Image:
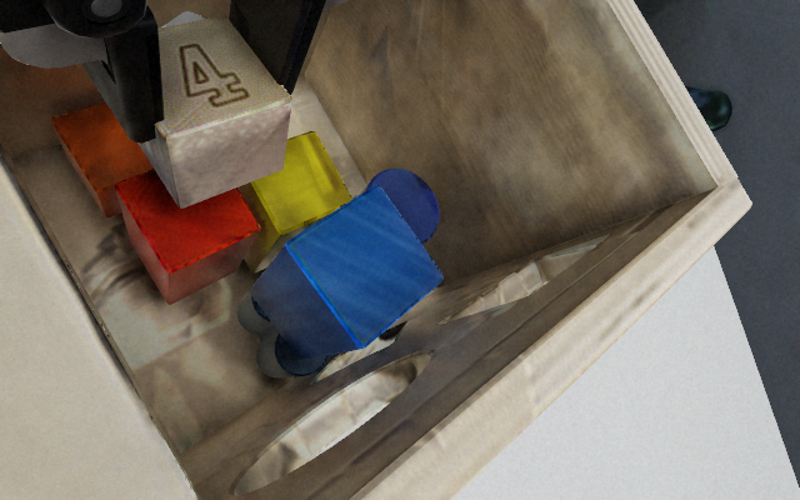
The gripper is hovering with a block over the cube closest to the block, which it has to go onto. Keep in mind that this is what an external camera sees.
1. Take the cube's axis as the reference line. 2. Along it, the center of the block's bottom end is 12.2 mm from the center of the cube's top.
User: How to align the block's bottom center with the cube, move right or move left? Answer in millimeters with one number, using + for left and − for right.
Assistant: 2.1
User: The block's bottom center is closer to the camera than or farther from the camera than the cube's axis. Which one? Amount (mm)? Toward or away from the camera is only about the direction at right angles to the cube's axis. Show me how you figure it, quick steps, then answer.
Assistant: Bottom at (207, 148), cube at (191, 207)
Gap along the axis ≈ 12.2 mm
Pushed straight on, it lands at (205, 167)
Its miss has a component of 41.5 px farther from the camera
Scale that way ≈ 3.23 px/mm
Offset = 41.5 / 3.23 = 12.8 mm
=> farther, 12.8 mm
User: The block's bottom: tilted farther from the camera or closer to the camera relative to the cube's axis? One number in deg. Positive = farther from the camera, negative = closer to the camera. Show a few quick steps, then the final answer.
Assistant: If it were straight, the block would be seen about 26° from end-on
It's seen about 38° from end-on
Its top leans 38 - 26 = 12° farther from the camera, so its bottom points closer to the camera
=> -12
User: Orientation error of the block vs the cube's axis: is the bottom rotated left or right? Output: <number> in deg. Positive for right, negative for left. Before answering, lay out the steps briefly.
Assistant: Bottom at (207, 148)
20 mm back along its center line: (202, 94)
If it were straight, that would be at (213, 110)
The difference has a component of 12.9 px left
At about 4.74 px/mm, that's 12.9 / 4.74 = 2.7 mm
Its top leans asin(2.7 / 20) = 8° that way, so its bottom points right
=> 8
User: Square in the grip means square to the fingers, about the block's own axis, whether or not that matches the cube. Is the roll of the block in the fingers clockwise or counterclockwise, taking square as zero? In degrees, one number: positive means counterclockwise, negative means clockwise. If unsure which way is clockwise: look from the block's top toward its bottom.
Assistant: -1
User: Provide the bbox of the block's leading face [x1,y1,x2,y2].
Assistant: [126, 95, 284, 211]
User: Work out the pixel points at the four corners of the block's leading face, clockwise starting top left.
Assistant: (126, 125), (231, 95), (284, 170), (180, 211)
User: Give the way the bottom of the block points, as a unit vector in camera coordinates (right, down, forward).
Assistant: [-0.29, 0.45, 0.84]
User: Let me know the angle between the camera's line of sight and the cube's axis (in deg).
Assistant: 20°
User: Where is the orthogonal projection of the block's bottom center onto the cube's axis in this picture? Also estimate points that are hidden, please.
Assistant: (193, 191)
